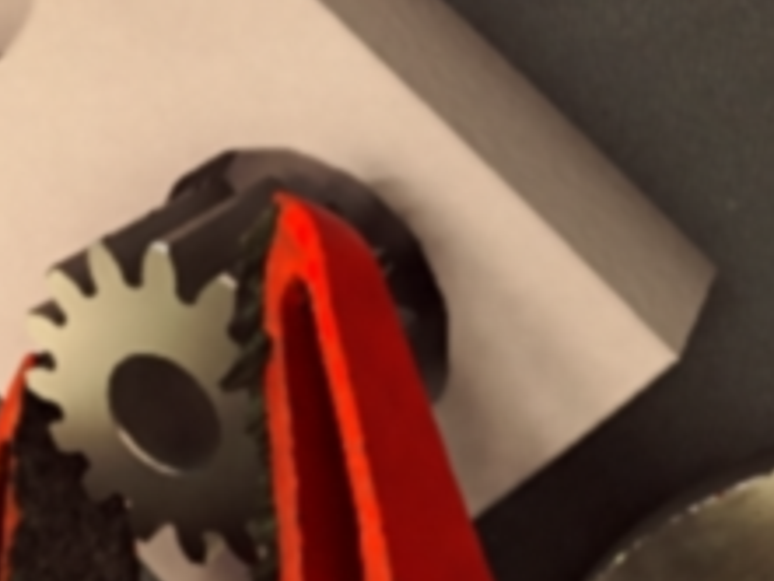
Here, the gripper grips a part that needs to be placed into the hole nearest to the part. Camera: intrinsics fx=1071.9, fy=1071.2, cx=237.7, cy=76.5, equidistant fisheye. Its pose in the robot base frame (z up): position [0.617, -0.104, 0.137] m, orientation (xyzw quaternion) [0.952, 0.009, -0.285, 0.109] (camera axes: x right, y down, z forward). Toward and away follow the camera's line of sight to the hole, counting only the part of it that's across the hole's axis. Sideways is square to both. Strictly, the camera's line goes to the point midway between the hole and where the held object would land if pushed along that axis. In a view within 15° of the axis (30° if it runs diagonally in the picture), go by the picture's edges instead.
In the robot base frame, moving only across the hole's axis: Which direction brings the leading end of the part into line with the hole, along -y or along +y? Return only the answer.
+y
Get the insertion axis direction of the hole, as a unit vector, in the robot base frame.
[0.00, 0.00, -1.00]
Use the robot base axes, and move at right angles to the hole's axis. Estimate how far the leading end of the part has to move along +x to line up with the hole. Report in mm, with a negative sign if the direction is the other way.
+1.5
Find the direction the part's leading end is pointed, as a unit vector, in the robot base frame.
[-0.03, 0.01, -1.00]
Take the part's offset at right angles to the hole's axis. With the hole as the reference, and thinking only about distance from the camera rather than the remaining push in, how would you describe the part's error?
Further from the camera than the target
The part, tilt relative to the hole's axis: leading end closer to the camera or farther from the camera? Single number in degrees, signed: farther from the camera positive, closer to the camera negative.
+1
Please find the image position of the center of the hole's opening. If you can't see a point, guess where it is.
(286, 316)
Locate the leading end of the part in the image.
(273, 327)
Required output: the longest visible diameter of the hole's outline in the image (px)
350 px
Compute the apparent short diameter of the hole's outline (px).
273 px
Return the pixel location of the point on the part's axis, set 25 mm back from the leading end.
(163, 415)
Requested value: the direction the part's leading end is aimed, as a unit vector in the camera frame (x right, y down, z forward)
[0.52, -0.22, 0.83]
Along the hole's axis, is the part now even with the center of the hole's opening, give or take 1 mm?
Yes
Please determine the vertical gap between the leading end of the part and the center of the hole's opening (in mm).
0.9 mm
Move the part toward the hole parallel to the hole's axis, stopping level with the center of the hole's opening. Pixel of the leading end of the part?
(276, 325)
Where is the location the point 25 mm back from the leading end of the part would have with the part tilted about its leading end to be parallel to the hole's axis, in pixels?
(157, 411)
